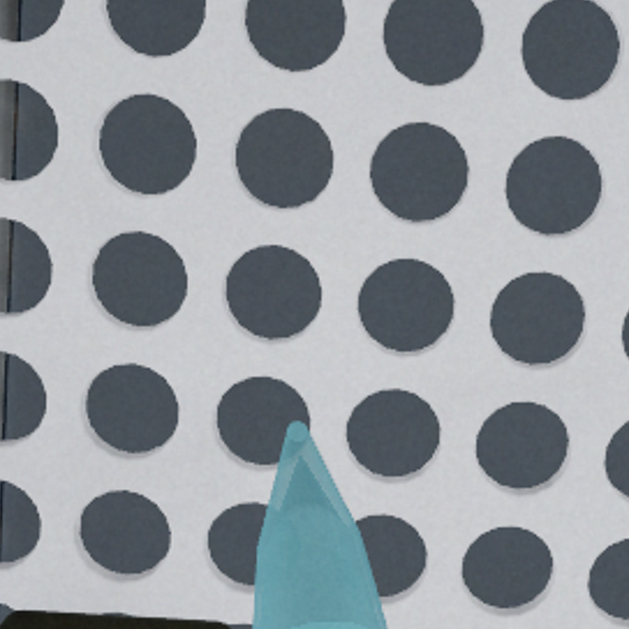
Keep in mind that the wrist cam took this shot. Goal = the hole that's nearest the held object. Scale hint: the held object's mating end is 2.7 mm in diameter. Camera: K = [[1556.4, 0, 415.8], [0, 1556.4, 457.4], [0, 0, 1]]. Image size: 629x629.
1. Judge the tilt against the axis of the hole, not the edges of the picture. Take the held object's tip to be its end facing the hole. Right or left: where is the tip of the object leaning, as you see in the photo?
left
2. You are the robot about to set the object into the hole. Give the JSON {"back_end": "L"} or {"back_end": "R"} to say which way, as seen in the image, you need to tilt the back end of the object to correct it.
{"back_end": "L"}
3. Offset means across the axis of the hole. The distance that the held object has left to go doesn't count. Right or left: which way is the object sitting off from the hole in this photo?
right
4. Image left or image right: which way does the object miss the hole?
Image right
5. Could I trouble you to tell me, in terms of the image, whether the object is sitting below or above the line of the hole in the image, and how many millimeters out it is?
Above, 0.9 mm
